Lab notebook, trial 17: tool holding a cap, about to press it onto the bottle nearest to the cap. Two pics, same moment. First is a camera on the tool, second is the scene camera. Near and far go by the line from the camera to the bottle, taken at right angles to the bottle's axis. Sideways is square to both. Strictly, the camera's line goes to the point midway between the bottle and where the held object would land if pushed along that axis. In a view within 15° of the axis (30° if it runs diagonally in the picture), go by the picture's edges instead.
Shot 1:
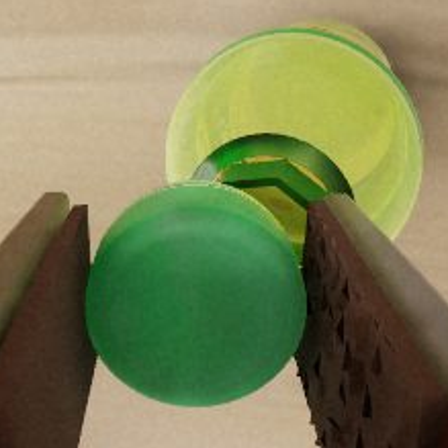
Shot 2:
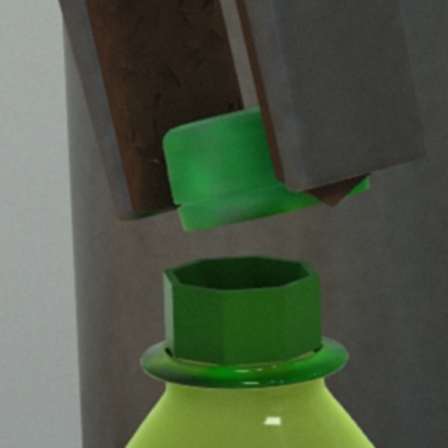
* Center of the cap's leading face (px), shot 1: (195, 273)
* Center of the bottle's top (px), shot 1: (258, 247)
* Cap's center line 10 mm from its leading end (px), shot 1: (195, 302)
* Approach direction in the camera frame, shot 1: [0.22, -0.48, 0.85]
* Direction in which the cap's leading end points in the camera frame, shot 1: [-0.02, -0.46, 0.89]
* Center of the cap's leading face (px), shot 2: (276, 208)
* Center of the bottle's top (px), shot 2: (240, 273)
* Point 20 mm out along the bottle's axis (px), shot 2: (236, 146)
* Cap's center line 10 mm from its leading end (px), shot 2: (261, 144)
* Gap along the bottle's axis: 11 mm
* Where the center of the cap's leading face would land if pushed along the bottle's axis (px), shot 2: (278, 279)
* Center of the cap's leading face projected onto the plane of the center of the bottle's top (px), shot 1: (211, 245)
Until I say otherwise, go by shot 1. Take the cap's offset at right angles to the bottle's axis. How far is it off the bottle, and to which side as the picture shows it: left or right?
7 mm to the left
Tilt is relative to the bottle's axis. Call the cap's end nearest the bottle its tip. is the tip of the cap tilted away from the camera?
yes
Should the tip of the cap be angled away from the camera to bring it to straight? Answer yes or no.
no
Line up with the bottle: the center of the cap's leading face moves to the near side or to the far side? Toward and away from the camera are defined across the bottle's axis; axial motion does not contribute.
Near side
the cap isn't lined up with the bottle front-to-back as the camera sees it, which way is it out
back, away from the camera
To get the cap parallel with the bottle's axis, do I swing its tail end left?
Yes
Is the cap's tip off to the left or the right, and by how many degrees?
The left, 12°
